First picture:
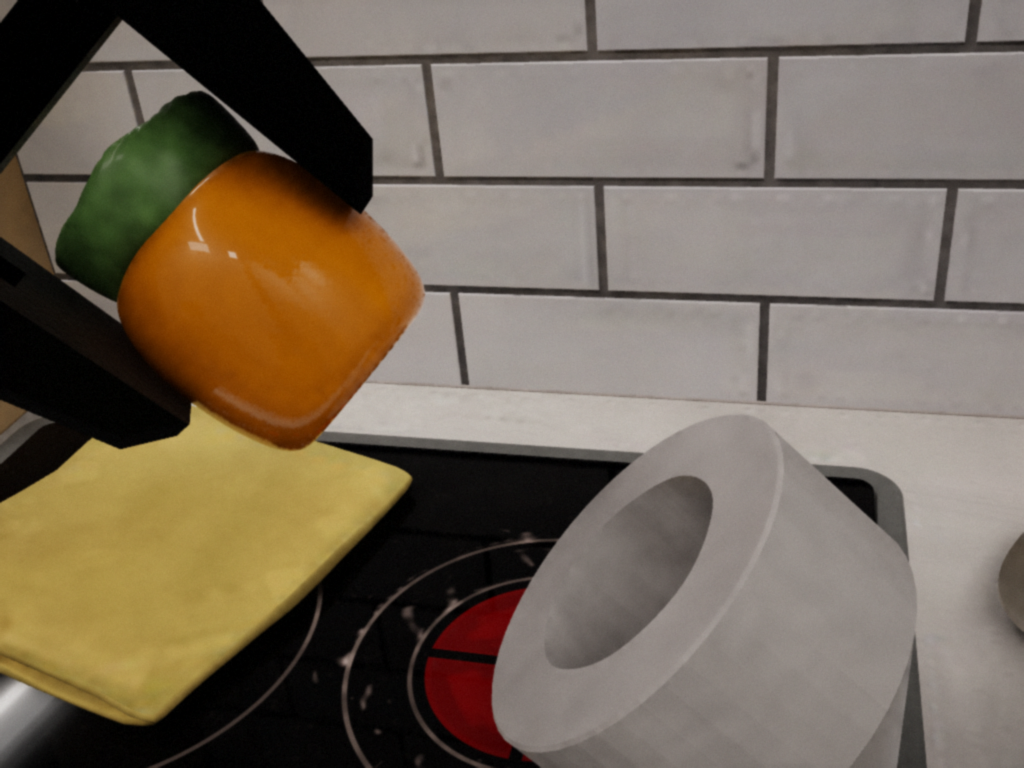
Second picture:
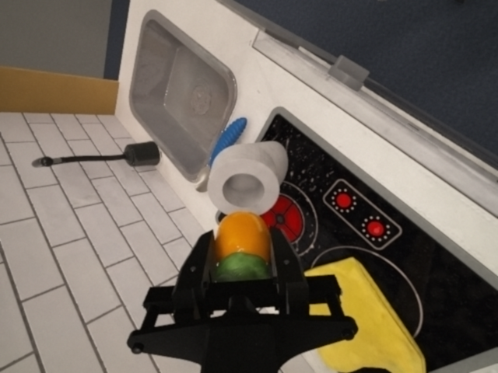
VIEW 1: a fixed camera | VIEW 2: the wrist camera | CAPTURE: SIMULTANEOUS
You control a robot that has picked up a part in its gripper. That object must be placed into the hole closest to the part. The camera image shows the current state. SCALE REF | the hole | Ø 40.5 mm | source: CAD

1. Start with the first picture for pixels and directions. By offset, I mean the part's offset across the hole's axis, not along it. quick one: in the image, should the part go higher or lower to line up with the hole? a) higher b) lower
a
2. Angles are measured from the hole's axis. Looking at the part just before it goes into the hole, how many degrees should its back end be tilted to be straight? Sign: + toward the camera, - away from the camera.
+8°
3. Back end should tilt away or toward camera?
toward
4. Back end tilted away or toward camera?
away
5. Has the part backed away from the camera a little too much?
No
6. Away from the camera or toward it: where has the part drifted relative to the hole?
Toward it
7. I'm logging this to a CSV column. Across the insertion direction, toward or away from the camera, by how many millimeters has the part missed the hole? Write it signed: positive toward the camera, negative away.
9.6
